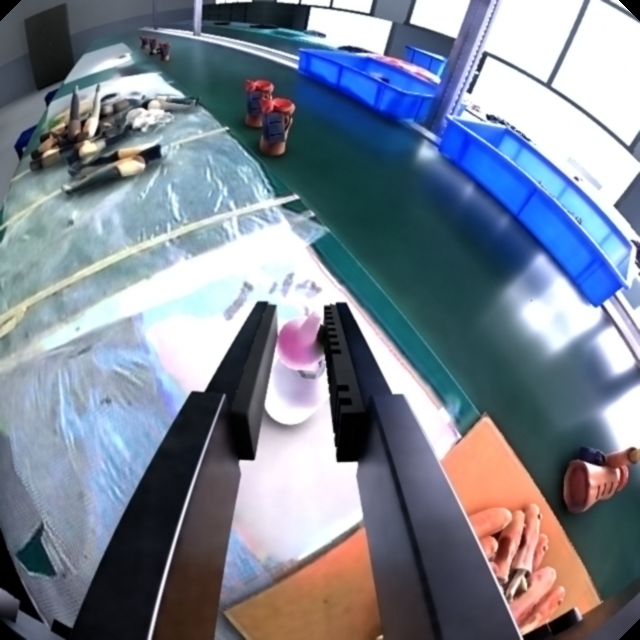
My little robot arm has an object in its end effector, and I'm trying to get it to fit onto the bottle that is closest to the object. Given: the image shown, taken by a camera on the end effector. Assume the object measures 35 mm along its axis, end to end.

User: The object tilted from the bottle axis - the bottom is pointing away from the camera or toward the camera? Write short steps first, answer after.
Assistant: Bottom at x=299, y=347
30 mm back along its center line: x=313, y=319
If it were straight, that would be at x=311, y=296
The difference has a component of 19.2 px toward the camera
At about 3.2 px/mm, that's 19.2 / 3.2 = 6.0 mm
Its top leans asin(6.0 / 30) = 12° that way, so its bottom points away from the camera
Answer: away

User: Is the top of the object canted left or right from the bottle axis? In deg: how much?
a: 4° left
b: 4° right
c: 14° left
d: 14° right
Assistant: b

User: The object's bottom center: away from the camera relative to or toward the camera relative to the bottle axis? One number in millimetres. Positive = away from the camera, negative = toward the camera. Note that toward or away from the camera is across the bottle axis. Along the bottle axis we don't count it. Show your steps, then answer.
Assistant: Bottom at x=299, y=347, bottle at x=311, y=362
Gap along the axis ≈ 32.7 mm
Pushed straight on, it lands at x=292, y=379
Its miss has a component of 22.0 px toward the camera
Scale that way ≈ 2.04 px/mm
Offset = 22.0 / 2.04 = 10.8 mm
Answer: -10.8
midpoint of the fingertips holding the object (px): x=301, y=320
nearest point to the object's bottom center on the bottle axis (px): x=323, y=326
